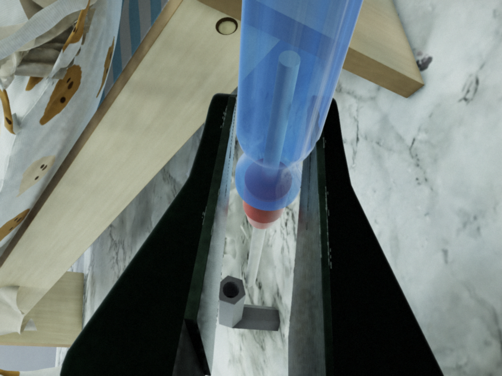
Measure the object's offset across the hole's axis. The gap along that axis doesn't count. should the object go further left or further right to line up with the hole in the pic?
further left
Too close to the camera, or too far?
Too far.
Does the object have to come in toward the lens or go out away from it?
in
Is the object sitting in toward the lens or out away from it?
out
